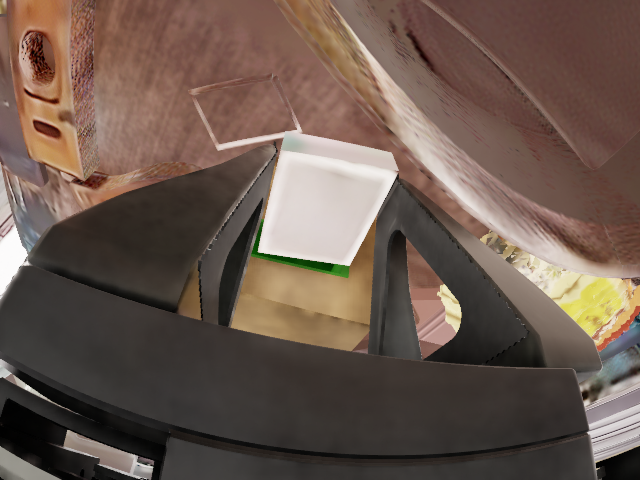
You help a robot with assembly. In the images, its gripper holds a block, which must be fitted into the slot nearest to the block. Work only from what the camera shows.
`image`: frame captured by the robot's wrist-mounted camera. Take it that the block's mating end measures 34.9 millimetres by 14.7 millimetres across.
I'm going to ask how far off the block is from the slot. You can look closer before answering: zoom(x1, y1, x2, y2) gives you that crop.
zoom(180, 110, 410, 340)
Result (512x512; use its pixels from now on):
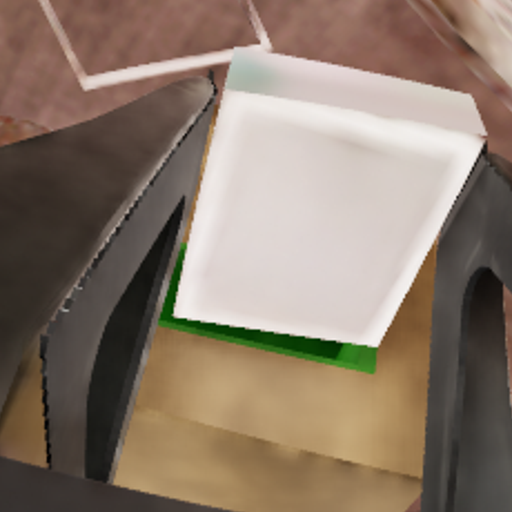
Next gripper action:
Swing the block's rear end 4° towards the camera, pivoting on its leading end. Twist it 6° clockwise, as seen from its rear end. Move the block 3.3 mm left. Then push it straight in.
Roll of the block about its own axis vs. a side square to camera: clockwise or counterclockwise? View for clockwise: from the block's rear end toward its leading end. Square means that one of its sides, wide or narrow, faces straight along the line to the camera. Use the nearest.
counterclockwise
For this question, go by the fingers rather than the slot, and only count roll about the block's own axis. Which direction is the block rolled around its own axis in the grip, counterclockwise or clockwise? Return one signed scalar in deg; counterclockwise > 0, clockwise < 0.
1
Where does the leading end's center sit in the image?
x=278, y=306
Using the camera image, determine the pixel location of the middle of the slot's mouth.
x=258, y=307
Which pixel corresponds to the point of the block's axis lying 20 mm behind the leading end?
x=310, y=219
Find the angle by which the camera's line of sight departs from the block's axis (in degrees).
45
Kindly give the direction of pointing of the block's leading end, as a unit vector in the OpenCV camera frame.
[-0.27, 0.68, 0.68]
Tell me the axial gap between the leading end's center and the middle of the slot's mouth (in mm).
2.0
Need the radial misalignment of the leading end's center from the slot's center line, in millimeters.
3.3
